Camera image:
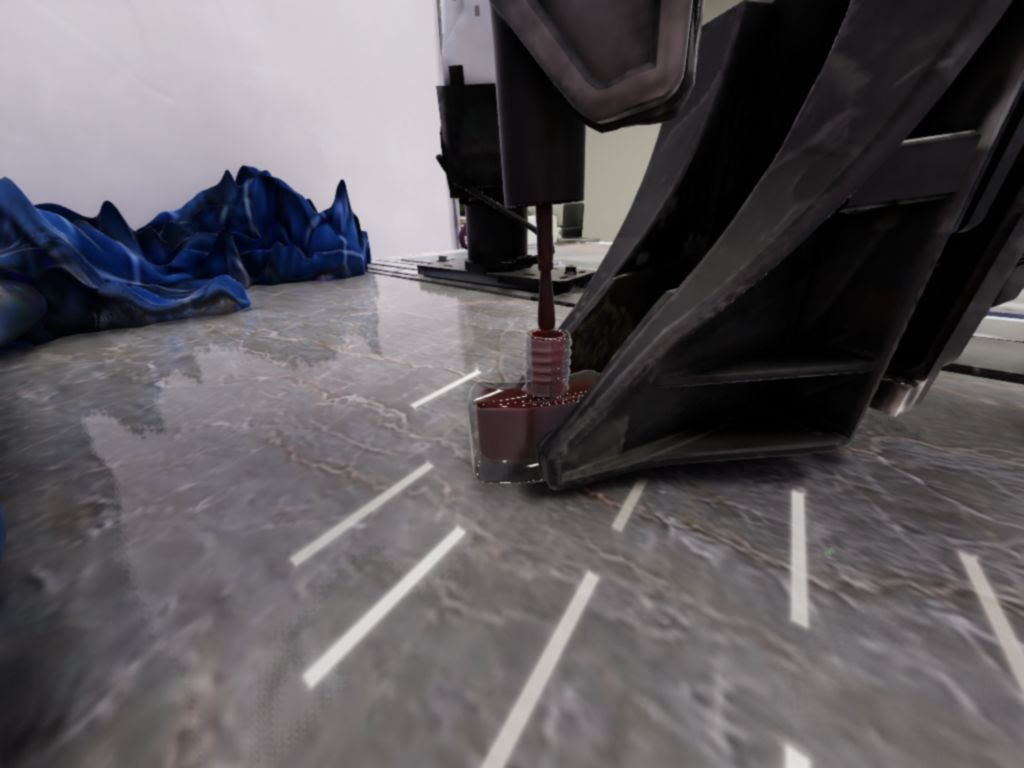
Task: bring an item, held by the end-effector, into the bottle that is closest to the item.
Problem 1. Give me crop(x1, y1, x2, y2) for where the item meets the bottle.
crop(460, 190, 660, 390)
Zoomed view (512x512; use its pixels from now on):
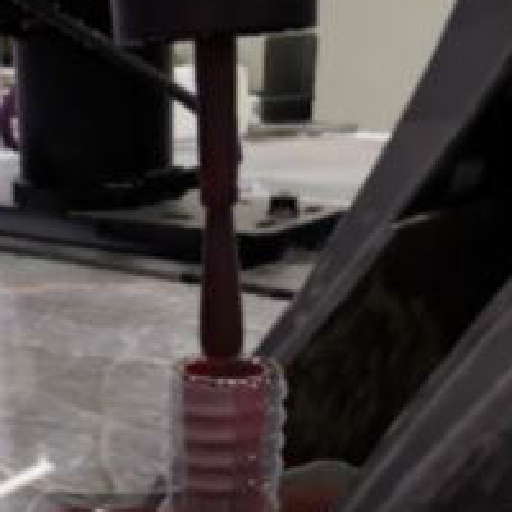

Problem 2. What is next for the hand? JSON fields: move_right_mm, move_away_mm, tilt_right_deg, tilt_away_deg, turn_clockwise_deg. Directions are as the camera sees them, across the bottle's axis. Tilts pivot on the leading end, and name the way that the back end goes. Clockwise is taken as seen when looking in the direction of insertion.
{"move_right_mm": 0.3, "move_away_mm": 4.6, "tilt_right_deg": 4, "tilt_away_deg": 0, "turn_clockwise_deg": 0}

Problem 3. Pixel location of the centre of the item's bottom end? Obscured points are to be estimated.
(221, 357)

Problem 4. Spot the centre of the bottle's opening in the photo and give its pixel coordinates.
(225, 368)

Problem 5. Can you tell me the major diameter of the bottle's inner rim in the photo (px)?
77

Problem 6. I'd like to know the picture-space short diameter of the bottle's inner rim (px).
25

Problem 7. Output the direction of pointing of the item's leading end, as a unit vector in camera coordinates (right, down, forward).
[0.07, 0.89, 0.45]

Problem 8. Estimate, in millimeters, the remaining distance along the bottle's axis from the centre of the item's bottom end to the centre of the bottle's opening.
2.6 mm

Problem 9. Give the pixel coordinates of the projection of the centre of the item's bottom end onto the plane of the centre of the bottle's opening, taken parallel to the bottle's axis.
(220, 385)

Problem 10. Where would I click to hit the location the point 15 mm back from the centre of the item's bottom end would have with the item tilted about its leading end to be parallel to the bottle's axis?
(228, 176)
